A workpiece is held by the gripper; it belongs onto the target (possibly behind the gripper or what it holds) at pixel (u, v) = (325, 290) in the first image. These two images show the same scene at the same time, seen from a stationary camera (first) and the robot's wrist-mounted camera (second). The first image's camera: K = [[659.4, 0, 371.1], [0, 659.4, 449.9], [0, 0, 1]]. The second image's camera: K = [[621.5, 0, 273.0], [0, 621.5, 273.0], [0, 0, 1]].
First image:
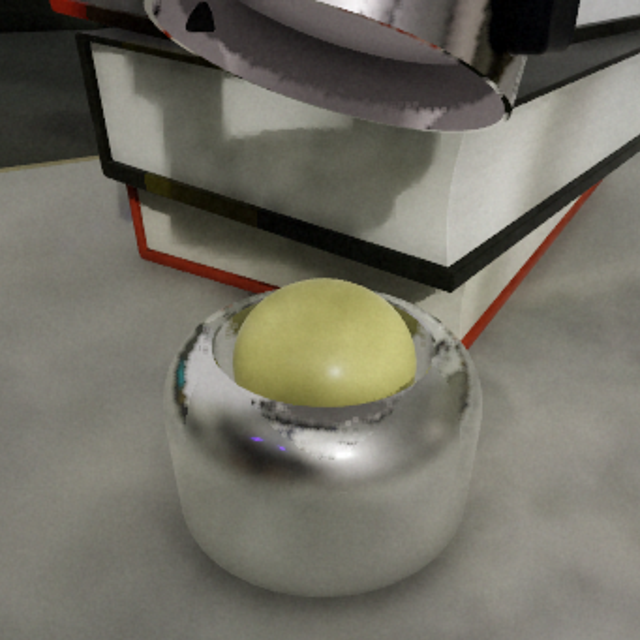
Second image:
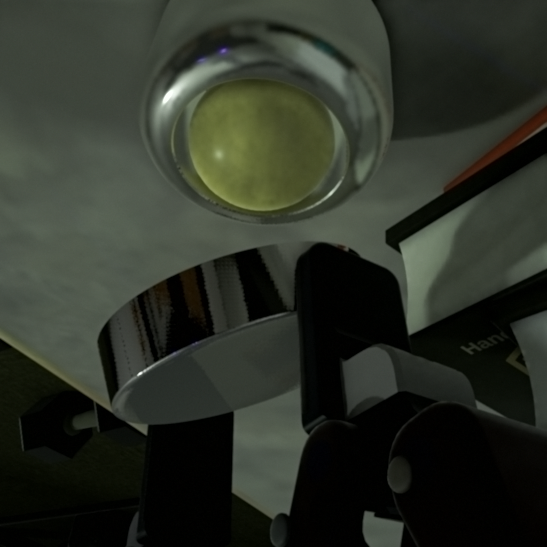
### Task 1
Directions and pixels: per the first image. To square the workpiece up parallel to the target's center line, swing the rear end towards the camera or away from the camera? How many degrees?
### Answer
Towards, 24°
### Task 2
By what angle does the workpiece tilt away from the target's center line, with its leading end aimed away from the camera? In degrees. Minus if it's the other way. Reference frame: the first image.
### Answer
-24
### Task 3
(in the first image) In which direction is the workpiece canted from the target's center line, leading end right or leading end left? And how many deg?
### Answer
Left, 13°
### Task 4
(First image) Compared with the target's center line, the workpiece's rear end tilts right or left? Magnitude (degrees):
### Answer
Right, 13°
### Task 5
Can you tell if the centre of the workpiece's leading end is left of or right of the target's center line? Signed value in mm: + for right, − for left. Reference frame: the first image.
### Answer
2
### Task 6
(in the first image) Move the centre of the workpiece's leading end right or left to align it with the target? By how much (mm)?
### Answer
Left, 2 mm
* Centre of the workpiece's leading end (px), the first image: (333, 72)
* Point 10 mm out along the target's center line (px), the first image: (325, 246)
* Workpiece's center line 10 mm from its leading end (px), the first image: (347, 9)
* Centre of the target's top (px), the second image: (255, 185)
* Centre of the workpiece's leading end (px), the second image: (236, 314)
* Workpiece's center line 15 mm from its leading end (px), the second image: (255, 374)
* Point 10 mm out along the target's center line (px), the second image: (251, 211)
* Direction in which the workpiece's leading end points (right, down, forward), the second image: [-0.32, -0.87, 0.38]
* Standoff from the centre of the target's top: 42 mm
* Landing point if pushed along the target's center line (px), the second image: (254, 189)
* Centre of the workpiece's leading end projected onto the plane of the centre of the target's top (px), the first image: (332, 291)
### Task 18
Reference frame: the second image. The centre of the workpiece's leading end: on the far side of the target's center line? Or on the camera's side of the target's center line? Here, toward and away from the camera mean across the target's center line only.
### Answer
Far side
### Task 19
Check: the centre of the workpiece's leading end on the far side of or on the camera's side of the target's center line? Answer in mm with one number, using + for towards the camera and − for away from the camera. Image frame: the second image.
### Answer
-2
